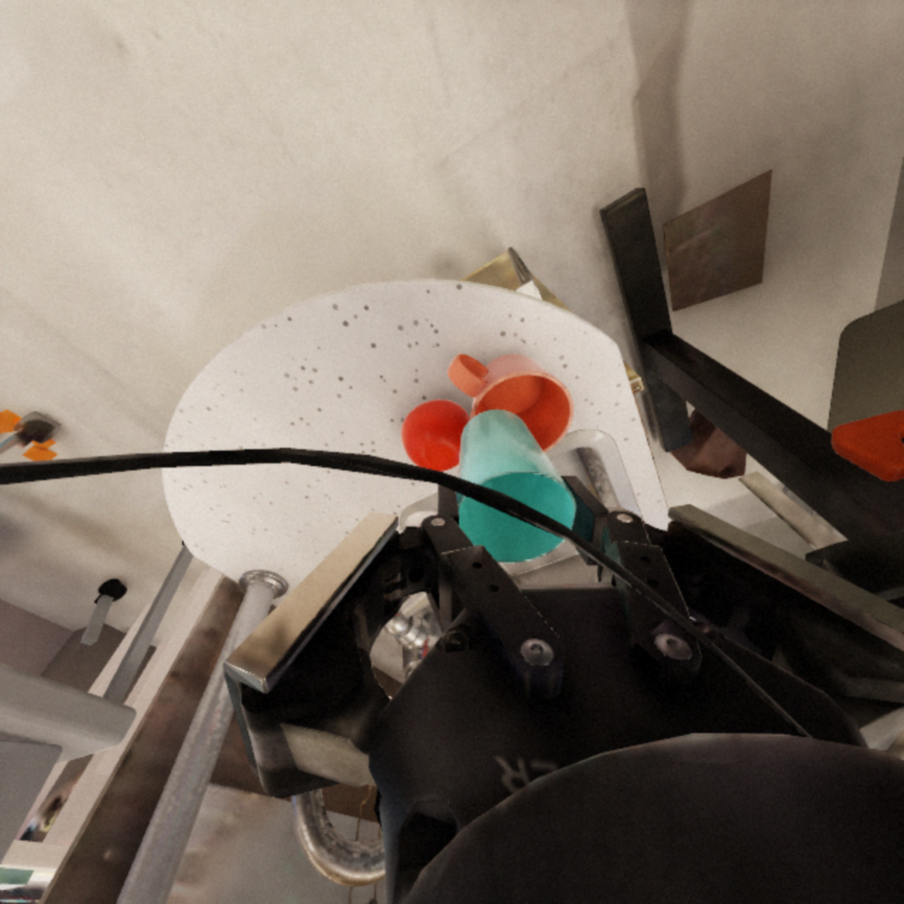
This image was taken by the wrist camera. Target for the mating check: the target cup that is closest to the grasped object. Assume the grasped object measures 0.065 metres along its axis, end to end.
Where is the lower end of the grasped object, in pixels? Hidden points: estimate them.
(494, 439)
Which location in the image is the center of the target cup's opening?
(521, 419)
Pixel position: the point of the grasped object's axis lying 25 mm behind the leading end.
(500, 464)
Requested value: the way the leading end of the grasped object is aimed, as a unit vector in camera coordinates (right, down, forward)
[-0.02, -0.53, 0.85]
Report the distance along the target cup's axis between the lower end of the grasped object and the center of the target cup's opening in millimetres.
11 mm
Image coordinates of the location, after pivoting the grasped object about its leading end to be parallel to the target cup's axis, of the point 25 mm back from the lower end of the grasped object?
(500, 468)
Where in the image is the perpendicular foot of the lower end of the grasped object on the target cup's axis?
(525, 430)
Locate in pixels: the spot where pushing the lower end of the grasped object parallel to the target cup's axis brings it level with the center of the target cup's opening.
(492, 428)
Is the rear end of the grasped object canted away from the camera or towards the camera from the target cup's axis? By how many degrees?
5° towards
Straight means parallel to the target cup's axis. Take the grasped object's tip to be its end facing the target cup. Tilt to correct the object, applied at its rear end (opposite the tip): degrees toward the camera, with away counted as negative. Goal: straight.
-5°
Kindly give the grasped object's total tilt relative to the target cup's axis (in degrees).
5
